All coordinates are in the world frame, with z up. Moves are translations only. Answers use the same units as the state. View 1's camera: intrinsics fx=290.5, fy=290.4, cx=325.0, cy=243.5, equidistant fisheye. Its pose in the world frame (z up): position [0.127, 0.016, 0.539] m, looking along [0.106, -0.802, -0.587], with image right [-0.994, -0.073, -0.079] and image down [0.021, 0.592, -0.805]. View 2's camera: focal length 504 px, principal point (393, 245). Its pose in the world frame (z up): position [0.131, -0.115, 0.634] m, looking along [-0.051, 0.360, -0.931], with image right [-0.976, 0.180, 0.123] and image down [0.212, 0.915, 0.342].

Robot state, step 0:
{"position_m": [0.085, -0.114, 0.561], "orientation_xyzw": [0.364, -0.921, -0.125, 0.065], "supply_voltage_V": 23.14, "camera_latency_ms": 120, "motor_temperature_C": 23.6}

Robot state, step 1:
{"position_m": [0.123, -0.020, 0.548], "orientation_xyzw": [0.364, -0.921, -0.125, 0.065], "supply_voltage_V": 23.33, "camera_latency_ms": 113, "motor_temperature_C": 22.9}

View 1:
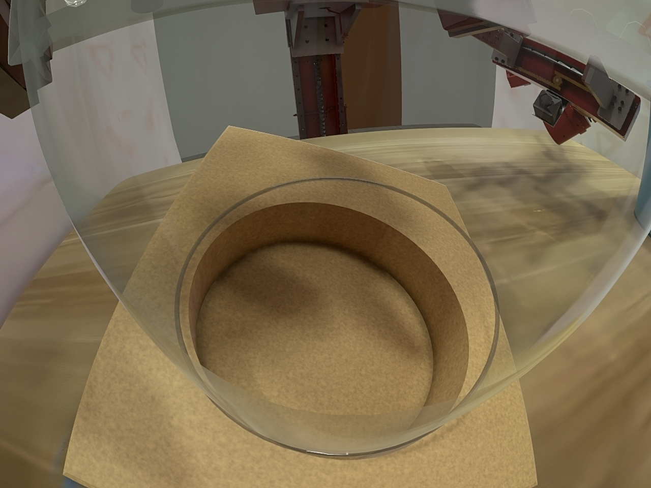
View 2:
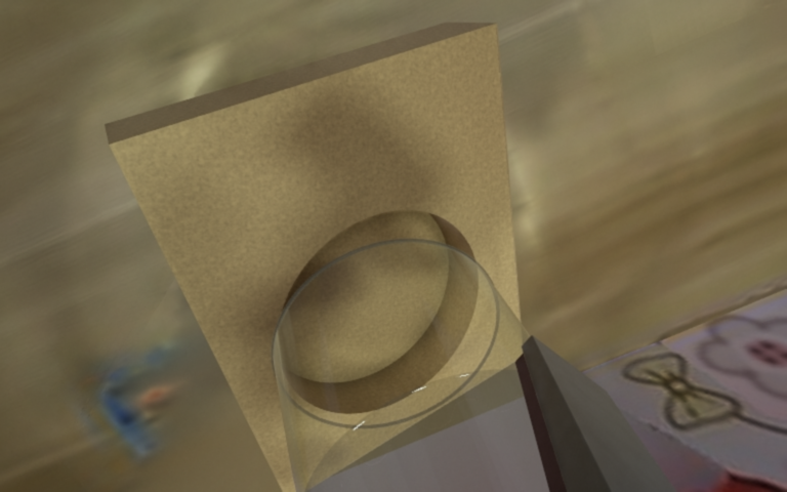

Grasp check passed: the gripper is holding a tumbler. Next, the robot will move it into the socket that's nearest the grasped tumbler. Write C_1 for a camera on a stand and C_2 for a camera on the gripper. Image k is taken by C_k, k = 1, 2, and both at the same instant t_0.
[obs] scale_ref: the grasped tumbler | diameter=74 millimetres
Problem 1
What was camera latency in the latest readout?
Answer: 113 ms
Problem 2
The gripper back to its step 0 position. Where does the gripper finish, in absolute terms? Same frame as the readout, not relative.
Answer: [0.085, -0.114, 0.561]
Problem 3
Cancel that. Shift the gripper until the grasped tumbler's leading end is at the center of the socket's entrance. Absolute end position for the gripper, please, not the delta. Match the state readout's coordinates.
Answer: [0.122, -0.022, 0.537]
